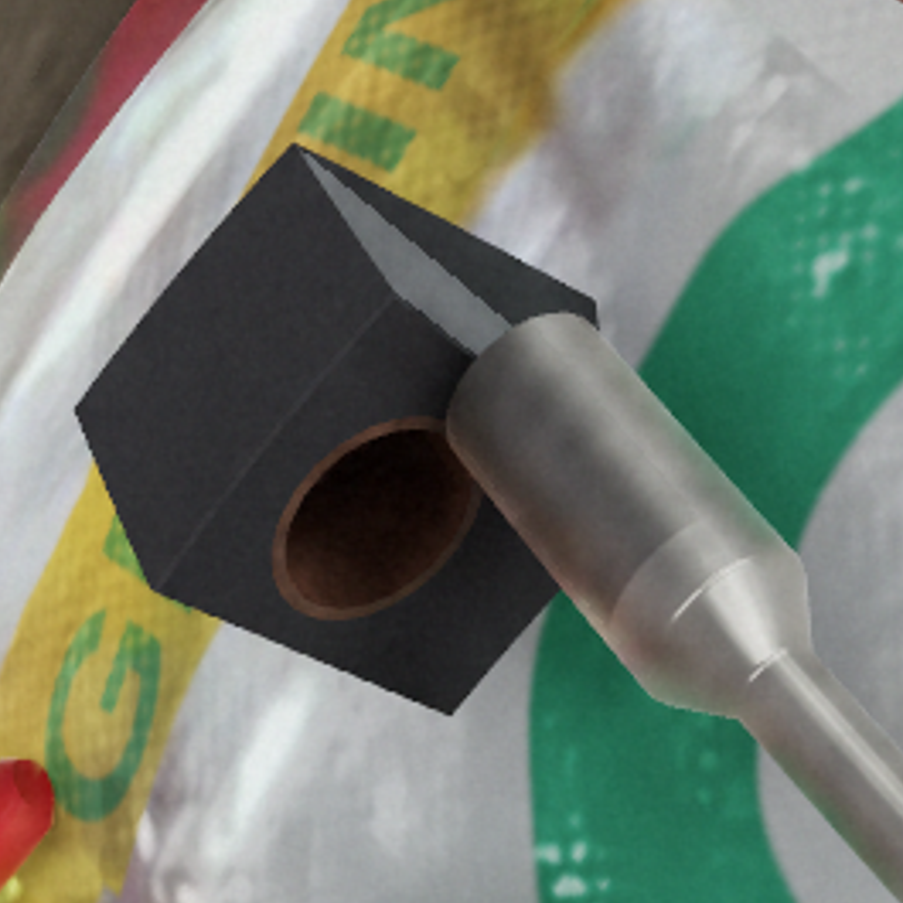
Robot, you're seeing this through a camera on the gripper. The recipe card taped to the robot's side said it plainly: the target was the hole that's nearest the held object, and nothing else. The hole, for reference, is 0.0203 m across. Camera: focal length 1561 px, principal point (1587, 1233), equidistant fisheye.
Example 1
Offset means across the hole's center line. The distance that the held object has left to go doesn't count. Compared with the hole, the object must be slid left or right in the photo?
Left

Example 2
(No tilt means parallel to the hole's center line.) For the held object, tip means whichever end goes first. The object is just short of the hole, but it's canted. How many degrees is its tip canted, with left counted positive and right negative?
+2°

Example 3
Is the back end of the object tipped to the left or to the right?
right

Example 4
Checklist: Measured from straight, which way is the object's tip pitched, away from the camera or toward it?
The tip is pitched 6° toward the camera.
